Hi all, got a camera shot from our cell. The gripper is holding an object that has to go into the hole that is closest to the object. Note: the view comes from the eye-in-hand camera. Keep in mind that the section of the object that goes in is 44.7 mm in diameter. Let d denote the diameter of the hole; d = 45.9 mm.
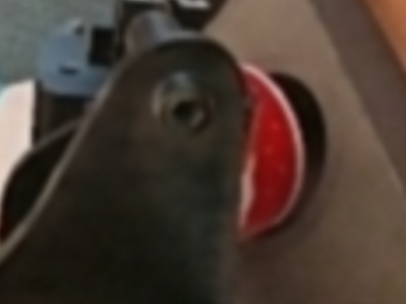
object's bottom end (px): [237, 147]
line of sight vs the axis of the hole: 47°
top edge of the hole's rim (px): [280, 73]
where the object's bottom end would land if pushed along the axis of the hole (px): [260, 153]

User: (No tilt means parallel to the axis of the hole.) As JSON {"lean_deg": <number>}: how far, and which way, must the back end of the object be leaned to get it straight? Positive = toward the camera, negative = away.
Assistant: {"lean_deg": -8}
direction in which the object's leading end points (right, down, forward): [0.65, -0.07, 0.75]

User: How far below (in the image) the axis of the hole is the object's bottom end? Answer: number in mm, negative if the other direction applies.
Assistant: -0.5
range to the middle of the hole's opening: 16.7 cm
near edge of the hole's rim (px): [322, 171]
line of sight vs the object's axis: 44°
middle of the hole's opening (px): [259, 155]

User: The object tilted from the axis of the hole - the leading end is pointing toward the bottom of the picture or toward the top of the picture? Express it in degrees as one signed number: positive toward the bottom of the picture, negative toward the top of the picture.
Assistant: -20

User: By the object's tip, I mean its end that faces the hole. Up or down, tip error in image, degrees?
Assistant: Up 20°
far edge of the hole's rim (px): [207, 142]
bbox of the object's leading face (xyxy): [180, 62, 305, 229]
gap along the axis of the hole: 8.4 mm
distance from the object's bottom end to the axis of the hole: 0.5 mm
